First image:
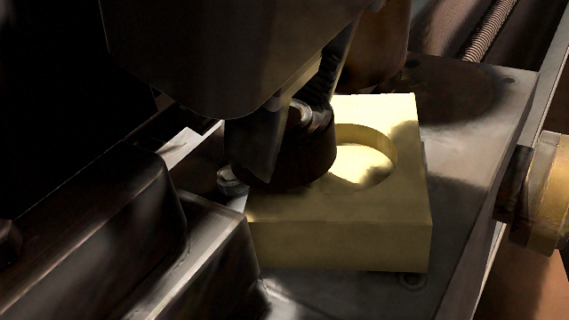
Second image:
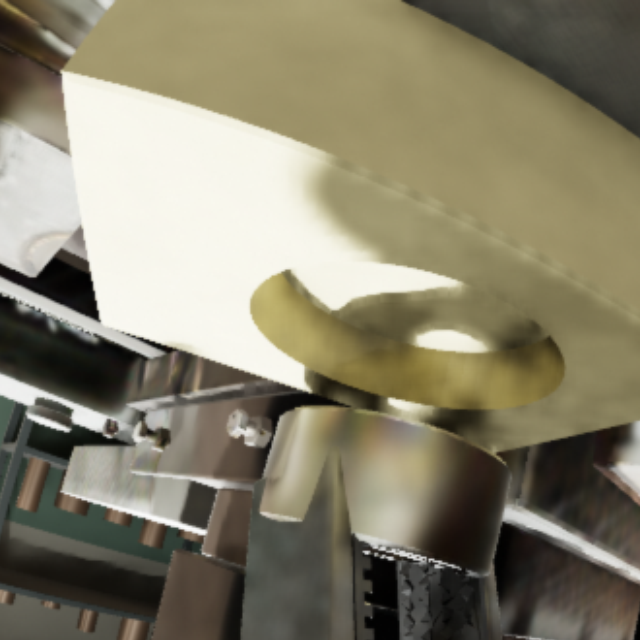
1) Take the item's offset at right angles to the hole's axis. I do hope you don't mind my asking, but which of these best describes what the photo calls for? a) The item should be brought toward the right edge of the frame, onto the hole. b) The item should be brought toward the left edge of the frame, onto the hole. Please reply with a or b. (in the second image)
b

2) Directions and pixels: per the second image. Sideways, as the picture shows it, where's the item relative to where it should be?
Too far right

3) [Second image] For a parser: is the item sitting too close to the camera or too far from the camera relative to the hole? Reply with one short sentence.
It is too far from the camera.
